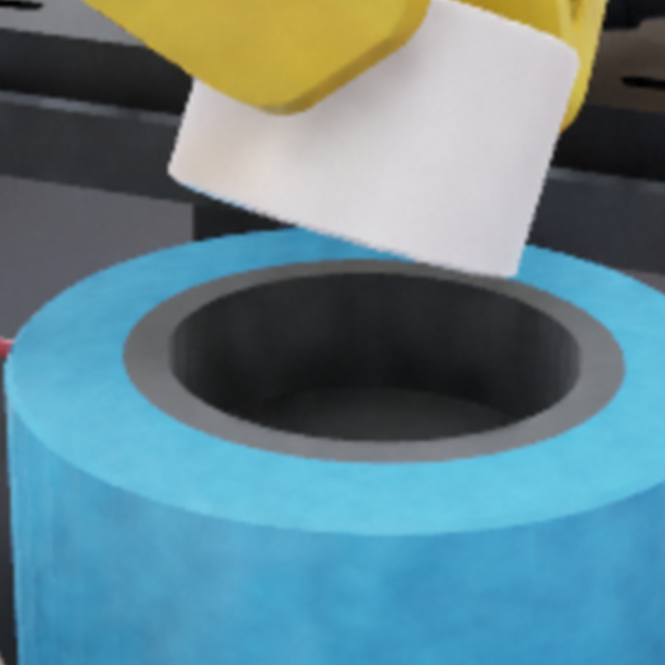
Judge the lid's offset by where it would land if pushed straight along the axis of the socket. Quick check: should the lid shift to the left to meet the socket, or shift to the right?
It should shift to the right.
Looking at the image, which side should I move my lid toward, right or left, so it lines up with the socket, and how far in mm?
Right, 3 mm
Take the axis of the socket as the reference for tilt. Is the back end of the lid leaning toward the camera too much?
No
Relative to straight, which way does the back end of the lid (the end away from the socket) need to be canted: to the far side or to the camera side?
Camera side
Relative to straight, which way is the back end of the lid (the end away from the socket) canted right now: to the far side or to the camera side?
Far side
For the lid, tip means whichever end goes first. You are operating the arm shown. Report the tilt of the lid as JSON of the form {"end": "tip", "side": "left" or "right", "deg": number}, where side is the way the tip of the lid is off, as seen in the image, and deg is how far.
{"end": "tip", "side": "left", "deg": 15}
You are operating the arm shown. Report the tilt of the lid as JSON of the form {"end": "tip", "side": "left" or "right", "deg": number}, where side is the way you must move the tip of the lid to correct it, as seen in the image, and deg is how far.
{"end": "tip", "side": "right", "deg": 15}
